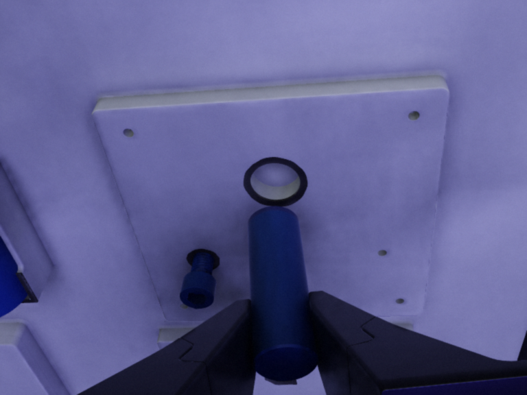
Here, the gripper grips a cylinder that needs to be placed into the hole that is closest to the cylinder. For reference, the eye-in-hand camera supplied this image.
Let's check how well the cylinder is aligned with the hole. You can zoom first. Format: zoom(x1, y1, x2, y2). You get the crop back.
zoom(170, 95, 470, 395)
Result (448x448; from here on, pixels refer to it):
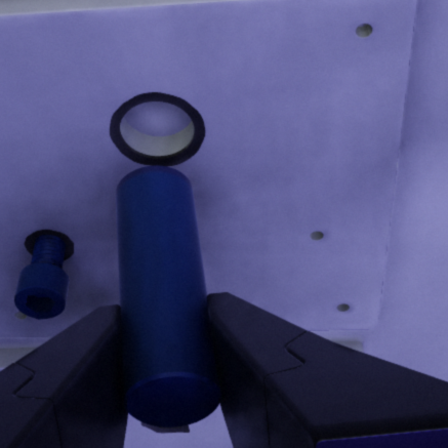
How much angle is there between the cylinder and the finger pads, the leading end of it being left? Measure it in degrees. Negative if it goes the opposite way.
0
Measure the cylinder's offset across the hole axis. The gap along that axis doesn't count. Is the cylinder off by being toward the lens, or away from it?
Toward the lens, 2.2 mm.
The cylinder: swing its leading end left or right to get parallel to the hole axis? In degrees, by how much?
Right, 6°
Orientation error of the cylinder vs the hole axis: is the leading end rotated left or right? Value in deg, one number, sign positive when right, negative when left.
-6
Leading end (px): (154, 192)
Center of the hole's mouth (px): (156, 130)
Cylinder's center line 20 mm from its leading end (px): (160, 265)
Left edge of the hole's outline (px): (119, 128)
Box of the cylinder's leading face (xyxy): [115, 163, 192, 219]
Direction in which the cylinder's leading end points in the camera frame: [-0.05, -0.66, 0.75]
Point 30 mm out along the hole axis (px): (151, 226)
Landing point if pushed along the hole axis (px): (158, 123)
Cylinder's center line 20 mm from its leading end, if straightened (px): (149, 265)
